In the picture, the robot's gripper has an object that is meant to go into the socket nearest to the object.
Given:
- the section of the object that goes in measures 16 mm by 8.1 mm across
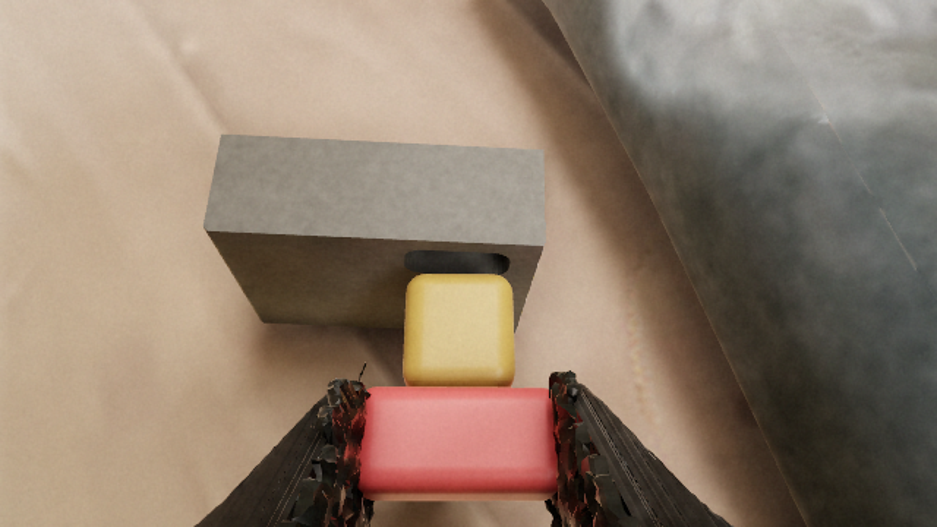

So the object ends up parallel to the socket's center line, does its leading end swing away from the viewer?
no
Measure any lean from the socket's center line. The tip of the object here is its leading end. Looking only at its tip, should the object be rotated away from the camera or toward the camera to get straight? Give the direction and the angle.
Toward the camera, 4°
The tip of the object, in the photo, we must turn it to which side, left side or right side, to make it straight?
right
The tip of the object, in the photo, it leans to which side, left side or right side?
left
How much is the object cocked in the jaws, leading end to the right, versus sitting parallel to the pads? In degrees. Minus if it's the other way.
0
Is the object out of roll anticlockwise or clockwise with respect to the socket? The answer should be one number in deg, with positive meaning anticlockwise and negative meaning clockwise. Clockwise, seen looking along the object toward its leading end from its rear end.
2
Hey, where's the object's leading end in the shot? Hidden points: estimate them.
(459, 279)
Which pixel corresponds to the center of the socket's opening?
(456, 263)
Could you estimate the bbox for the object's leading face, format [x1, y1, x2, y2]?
[409, 267, 508, 289]
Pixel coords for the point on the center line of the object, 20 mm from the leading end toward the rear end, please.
(459, 406)
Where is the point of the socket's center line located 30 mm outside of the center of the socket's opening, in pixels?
(449, 458)
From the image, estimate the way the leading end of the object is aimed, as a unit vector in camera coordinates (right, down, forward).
[-0.01, -0.88, 0.47]
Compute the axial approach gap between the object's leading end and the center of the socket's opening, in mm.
3
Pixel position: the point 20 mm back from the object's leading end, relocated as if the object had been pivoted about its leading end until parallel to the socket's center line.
(455, 408)
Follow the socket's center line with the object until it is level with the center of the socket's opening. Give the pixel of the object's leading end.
(460, 258)
